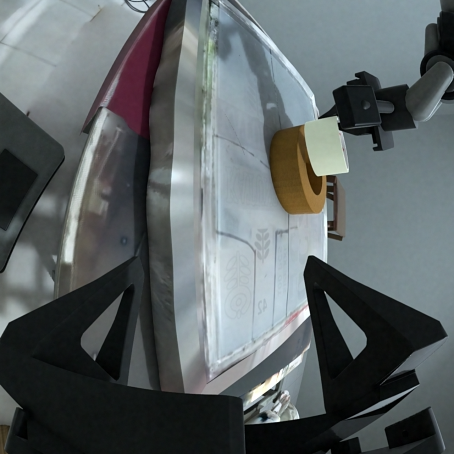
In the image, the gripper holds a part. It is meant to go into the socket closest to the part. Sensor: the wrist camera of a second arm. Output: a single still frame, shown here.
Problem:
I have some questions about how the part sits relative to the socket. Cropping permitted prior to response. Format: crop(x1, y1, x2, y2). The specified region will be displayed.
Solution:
crop(250, 80, 390, 220)
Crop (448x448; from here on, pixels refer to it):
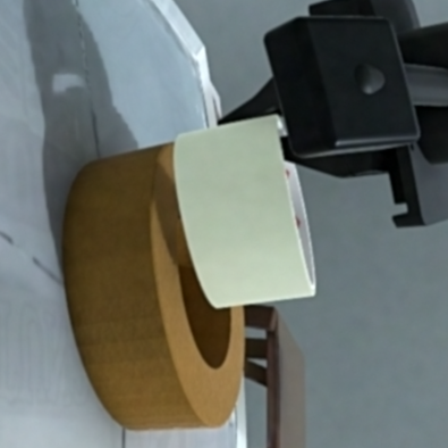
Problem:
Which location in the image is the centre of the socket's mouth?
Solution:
[206, 283]
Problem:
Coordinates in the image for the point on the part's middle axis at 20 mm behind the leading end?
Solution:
[241, 213]
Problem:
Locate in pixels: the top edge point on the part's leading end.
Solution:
[182, 134]
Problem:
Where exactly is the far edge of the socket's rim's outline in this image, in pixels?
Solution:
[227, 277]
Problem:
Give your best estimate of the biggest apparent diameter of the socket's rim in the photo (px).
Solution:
172
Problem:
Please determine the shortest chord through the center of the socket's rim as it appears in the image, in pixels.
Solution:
48
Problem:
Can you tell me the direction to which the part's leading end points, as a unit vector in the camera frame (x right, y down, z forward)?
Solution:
[-0.81, 0.05, 0.58]
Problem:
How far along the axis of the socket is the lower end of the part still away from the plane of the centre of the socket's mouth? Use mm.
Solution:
7.6 mm
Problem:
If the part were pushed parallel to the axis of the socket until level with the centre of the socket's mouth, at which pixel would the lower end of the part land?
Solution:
[186, 223]
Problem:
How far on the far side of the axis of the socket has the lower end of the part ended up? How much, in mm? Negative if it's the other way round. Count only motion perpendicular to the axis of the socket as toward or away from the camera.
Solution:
-15.5
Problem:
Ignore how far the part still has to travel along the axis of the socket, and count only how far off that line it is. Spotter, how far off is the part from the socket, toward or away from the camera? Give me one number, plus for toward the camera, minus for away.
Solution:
+15.5 mm
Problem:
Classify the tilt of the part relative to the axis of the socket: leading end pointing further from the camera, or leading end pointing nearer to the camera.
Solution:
nearer
